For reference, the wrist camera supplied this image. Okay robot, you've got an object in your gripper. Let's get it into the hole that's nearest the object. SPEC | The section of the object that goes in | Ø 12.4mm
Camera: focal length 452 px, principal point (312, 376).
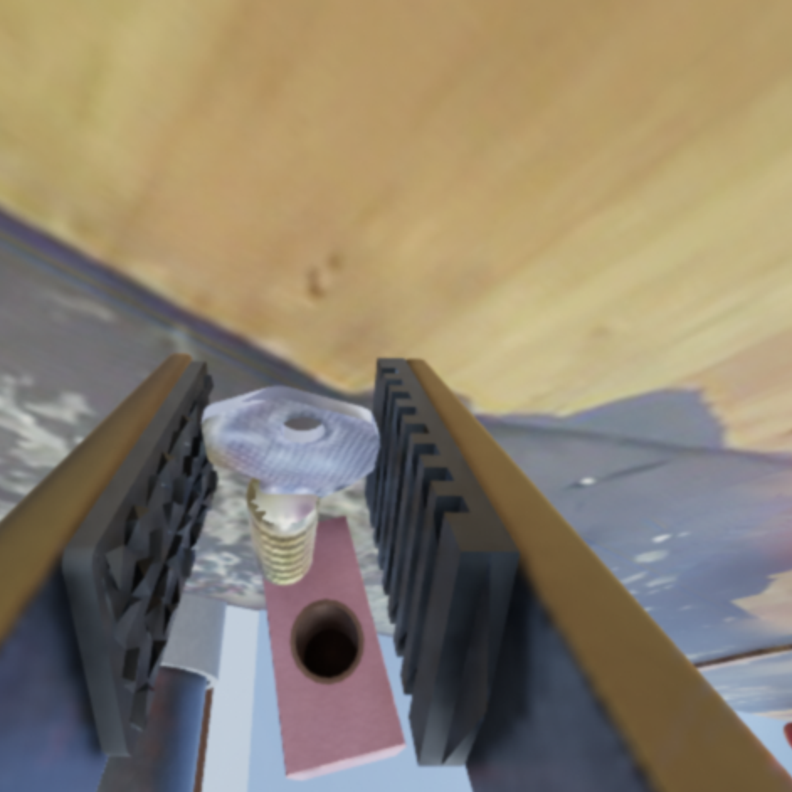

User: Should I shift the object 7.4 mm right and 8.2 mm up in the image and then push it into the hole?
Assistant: Not yet. That move goes the wrong way. Tilt the object's rear end 7° left, pivoting on its leading end. Move the object 7.4 mm right and 8.2 mm down in the image. Then guide it straight in.
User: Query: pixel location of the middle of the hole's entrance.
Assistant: (326, 639)
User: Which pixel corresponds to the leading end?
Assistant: (283, 556)
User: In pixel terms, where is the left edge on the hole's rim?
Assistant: (294, 639)
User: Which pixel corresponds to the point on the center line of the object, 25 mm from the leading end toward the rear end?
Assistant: (283, 502)
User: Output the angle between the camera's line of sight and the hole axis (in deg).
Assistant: 12
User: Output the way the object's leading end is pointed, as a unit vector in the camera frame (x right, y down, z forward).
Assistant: [-0.05, 0.66, 0.75]
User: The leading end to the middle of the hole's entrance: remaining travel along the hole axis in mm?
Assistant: Can't tell exactly from nearly end-on: roughly 27 to 41 mm. A look from the side would help.
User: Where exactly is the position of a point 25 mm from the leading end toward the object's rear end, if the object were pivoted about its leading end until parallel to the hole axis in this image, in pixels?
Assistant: (265, 500)
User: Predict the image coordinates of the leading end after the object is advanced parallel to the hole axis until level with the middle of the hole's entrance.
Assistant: (298, 604)
